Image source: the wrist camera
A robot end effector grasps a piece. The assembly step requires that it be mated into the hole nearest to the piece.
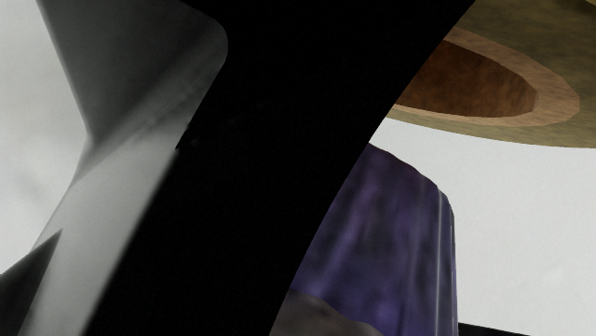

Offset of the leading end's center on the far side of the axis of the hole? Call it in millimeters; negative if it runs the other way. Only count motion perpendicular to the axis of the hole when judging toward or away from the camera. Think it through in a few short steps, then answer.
Leading end at [355, 166], hole at [385, 72]
Gap along the axis ≈ 14.6 mm
Pushed straight in, it lands at [384, 68]
Its miss has a component of 4.2 px towards the camera
Scale that way ≈ 1.7 px/mm
Offset = 4.2 / 1.7 = 2.5 mm
Answer: -2.5
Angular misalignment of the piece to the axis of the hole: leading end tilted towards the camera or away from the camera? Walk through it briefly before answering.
If it were straight, the piece would be seen about 86° from end-on
It's seen about 76° from end-on
Its rear end leans 86 - 76 = 10° towards the camera, so its leading end points away from the camera
Answer: Away
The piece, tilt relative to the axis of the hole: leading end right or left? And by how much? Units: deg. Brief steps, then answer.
Leading end at [355, 166]
20 mm back along its center line: [295, 297]
If it were straight, that would be at [316, 302]
The difference has a component of 21.3 px left
At about 7.29 px/mm, that's 21.3 / 7.29 = 2.9 mm
Its rear end leans asin(2.9 / 20) = 8° that way, so its leading end points right
Answer: Right, 8 degrees
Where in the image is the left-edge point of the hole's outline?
[246, 35]
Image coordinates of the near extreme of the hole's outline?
[399, 26]
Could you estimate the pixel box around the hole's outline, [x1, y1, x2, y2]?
[244, 10, 540, 117]
